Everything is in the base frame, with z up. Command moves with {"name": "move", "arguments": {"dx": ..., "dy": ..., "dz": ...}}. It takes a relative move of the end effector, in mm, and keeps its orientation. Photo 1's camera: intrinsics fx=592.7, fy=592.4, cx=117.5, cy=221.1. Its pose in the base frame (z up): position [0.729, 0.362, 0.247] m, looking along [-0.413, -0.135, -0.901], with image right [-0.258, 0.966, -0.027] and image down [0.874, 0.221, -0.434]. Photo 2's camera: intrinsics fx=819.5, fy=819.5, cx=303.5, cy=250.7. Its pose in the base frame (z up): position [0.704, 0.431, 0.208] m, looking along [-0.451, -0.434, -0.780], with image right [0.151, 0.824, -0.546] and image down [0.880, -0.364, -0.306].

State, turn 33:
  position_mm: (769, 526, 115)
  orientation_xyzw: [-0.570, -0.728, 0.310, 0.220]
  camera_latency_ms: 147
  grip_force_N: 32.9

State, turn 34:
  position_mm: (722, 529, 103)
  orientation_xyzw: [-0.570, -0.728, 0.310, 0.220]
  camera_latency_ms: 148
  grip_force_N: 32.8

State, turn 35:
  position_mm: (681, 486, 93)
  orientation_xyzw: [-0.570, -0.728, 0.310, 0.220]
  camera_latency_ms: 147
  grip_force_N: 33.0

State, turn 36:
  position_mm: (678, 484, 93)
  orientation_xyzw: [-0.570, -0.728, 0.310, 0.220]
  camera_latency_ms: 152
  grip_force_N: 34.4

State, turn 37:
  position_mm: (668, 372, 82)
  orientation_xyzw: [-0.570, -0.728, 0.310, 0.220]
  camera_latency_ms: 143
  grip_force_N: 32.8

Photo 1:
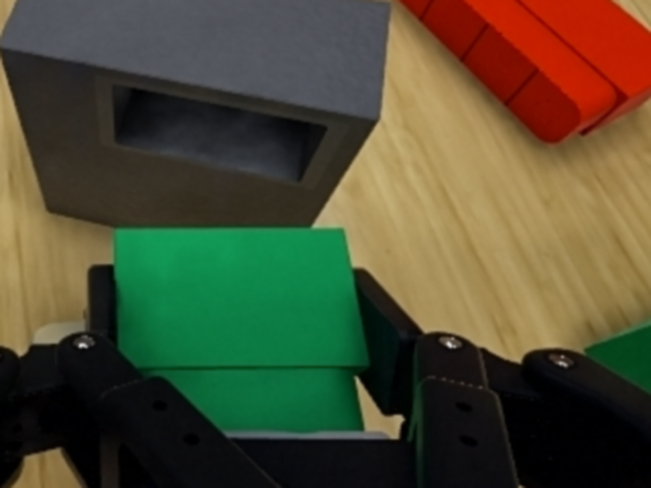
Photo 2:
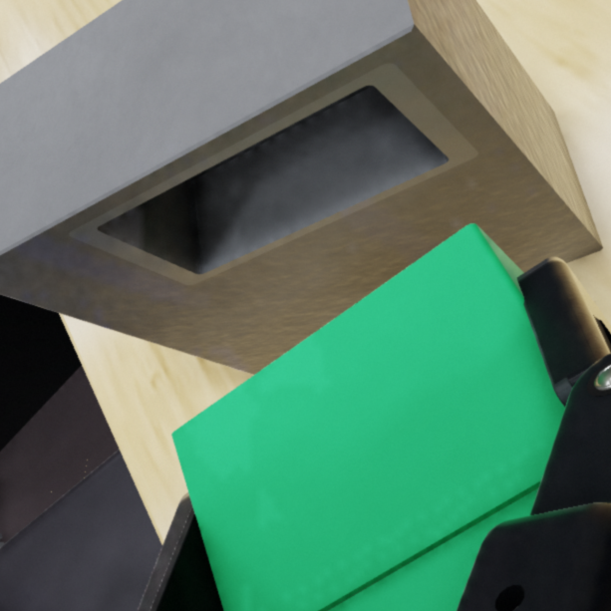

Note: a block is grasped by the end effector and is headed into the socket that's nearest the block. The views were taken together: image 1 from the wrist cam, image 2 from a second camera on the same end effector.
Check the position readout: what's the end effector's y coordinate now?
372 mm
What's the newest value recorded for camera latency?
143 ms
